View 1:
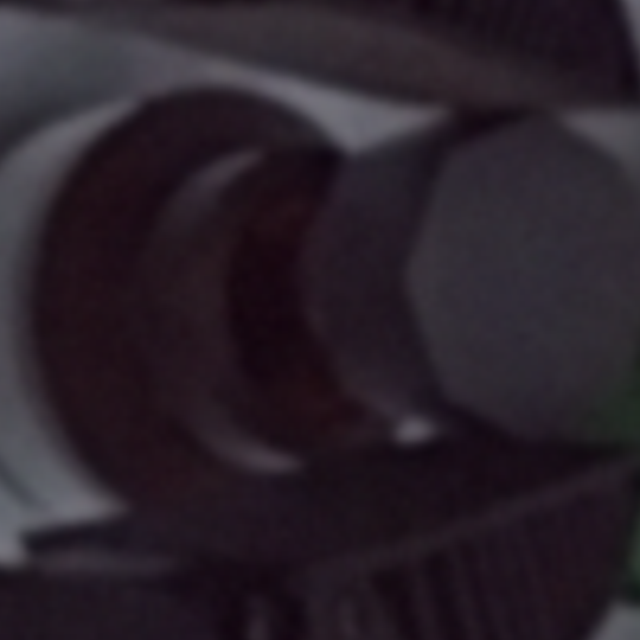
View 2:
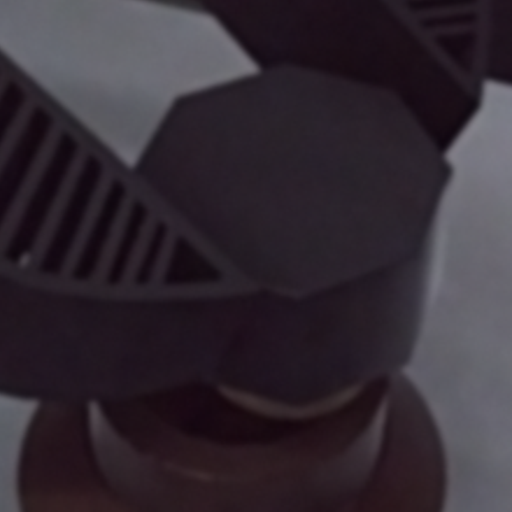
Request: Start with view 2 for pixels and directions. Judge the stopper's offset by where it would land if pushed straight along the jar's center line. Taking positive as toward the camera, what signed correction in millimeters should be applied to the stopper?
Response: -0.8 mm

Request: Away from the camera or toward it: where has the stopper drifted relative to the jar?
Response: Toward it

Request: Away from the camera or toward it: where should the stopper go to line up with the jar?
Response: Away from it

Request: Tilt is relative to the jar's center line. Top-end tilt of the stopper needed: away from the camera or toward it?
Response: The top end needs tilting 3° away from the camera.

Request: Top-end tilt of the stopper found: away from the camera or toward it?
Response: The top end is tilted 3° toward the camera.

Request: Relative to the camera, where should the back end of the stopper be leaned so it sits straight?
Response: Away from the camera

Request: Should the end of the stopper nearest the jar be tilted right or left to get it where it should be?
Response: left

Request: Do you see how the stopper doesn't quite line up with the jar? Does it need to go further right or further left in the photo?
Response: It needs to go further left.
